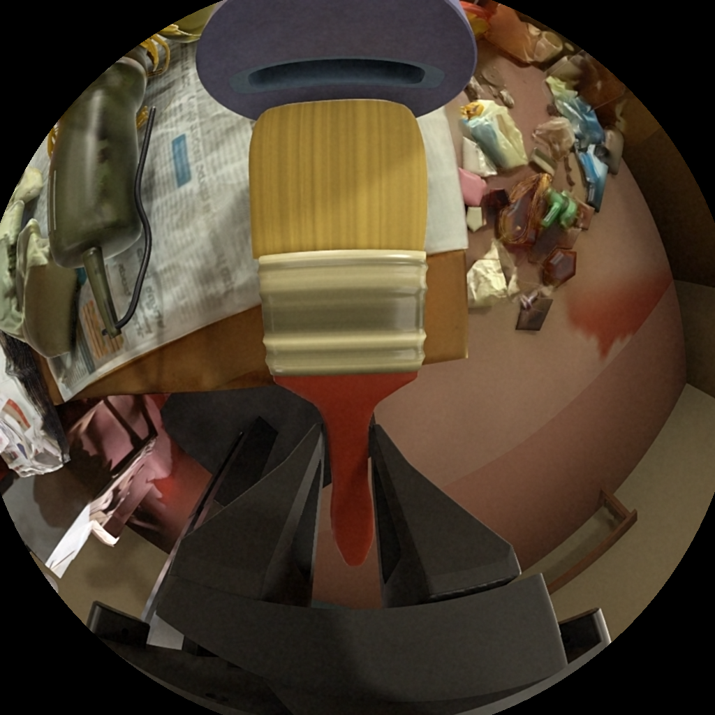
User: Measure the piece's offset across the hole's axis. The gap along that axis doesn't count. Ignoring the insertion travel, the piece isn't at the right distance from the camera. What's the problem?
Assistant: It's too far from the camera.
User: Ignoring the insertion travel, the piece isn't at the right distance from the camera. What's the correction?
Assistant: Bring it closer to the camera.
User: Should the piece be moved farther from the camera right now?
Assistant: No
